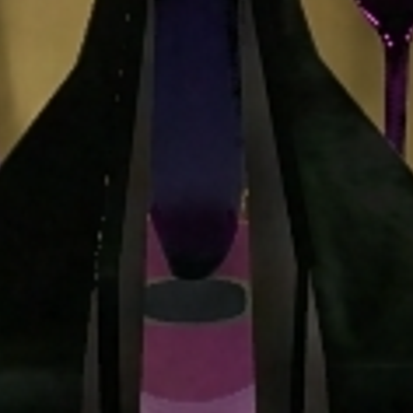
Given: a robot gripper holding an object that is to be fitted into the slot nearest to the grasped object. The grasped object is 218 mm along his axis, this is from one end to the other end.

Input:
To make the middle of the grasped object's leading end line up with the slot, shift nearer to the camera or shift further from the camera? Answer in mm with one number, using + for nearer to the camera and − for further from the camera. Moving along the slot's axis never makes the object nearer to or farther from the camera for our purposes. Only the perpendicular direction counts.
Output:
4.8
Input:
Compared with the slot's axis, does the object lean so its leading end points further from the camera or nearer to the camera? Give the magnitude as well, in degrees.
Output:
nearer, 2 degrees
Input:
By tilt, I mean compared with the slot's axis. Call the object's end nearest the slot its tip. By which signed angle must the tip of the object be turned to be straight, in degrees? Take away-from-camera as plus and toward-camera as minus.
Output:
+2°
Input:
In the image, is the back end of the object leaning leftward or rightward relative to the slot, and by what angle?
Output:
Rightward, 2°
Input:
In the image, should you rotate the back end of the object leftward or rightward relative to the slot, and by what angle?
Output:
Leftward, 2°
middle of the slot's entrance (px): (192, 300)
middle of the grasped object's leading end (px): (192, 274)
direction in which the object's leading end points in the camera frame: [-0.01, 0.61, 0.79]
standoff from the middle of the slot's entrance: 0.3 mm
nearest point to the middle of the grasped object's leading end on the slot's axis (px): (192, 299)
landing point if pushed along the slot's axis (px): (192, 275)
